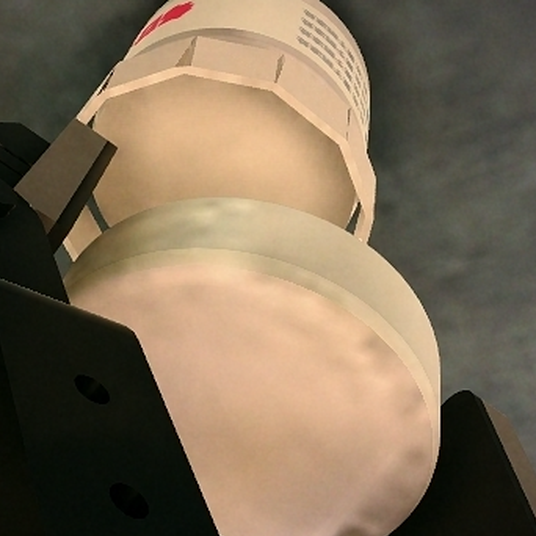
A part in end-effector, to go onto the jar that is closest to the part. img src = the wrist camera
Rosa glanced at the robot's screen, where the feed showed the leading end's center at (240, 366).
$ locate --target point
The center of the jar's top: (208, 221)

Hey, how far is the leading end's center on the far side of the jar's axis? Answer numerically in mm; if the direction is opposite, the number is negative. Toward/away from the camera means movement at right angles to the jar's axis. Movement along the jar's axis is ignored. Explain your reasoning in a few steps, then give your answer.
Leading end at (240, 366), jar at (208, 221)
Gap along the axis ≈ 27.5 mm
Pushed straight on, it lands at (265, 252)
Its miss has a component of 15.3 px to the far side
Scale that way ≈ 5.25 px/mm
Offset = 15.3 / 5.25 = 2.9 mm
=> 2.9
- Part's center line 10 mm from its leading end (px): (227, 416)
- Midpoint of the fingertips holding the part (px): (255, 330)
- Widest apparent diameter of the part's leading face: 393 px
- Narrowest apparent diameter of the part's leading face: 299 px
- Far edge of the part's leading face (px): (202, 493)
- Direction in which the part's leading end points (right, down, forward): [0.17, -0.56, 0.81]
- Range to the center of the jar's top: 14.8 cm
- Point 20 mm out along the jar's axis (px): (184, 297)
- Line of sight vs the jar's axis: 34 deg
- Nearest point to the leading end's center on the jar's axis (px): (173, 331)
